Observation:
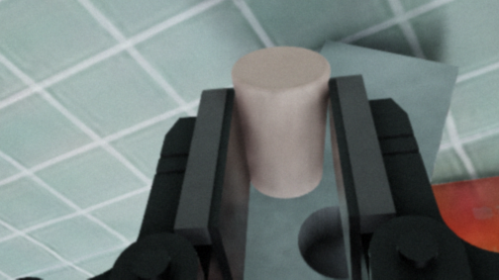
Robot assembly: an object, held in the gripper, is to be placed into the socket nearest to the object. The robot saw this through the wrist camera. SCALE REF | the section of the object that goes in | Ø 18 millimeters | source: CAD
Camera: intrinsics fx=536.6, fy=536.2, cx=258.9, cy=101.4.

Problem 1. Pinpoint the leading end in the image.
[285, 175]
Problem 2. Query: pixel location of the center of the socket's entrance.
[338, 240]
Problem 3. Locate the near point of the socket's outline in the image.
[340, 279]
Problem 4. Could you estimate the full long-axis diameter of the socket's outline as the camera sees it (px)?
83
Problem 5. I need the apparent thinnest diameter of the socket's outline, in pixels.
72
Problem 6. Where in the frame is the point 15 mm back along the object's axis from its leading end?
[282, 118]
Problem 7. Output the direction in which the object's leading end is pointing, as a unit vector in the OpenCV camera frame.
[0.06, 0.86, 0.51]
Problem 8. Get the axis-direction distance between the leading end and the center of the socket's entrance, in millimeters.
31.5
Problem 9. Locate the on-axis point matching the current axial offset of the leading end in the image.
[342, 166]
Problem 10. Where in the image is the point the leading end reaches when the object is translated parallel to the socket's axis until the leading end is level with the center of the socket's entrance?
[291, 248]
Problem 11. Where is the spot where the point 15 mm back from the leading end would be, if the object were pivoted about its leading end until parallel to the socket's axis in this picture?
[282, 130]
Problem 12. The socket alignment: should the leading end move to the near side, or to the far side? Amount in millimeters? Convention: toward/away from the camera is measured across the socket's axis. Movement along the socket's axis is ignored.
2.5 mm to the far side
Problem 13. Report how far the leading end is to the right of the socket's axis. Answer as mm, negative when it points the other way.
-12.5
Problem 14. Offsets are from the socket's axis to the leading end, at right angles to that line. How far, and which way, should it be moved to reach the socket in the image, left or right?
12.5 mm right
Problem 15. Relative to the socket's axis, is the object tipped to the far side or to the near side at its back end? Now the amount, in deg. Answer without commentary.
14° to the far side
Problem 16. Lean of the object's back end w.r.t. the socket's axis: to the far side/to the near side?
far side
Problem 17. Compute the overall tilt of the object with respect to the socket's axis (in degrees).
14
